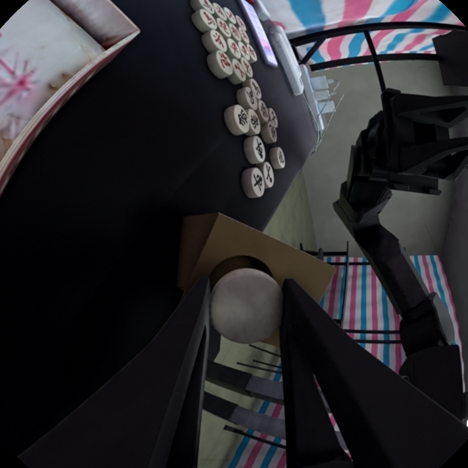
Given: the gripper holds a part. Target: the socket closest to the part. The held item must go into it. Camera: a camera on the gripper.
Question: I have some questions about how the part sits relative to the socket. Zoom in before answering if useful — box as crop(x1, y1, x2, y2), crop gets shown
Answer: crop(180, 220, 310, 350)
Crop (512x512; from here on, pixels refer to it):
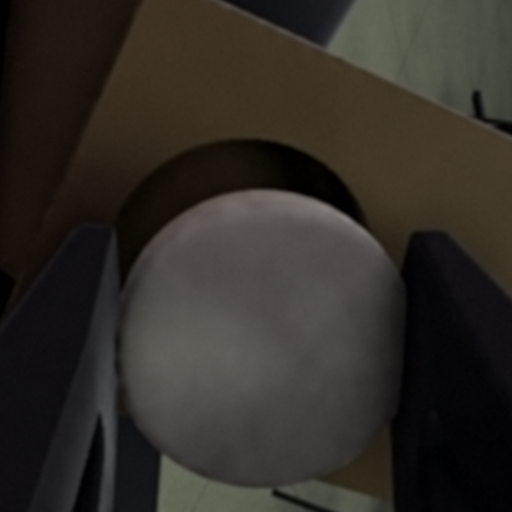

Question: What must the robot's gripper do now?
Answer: Swing the part's rear end 10° away from the camera, pivoting on its leading end. Shift the part 4.0 mm towards the camera. Then push it straight in.

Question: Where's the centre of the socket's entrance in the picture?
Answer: (240, 271)

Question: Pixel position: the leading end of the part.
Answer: (258, 323)

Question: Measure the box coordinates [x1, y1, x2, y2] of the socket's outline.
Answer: [104, 138, 372, 390]

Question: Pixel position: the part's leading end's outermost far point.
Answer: (292, 443)

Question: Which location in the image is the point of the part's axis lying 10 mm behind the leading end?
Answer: (266, 352)

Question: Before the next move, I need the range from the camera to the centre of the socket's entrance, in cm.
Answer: 8.5 cm

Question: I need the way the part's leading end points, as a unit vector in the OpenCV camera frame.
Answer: [-0.01, 0.07, 1.00]

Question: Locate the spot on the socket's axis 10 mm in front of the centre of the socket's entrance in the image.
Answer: (251, 310)

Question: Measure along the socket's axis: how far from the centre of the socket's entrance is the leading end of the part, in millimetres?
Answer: 4.5 mm

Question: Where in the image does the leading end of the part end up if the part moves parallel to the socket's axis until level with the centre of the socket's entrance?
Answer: (253, 305)
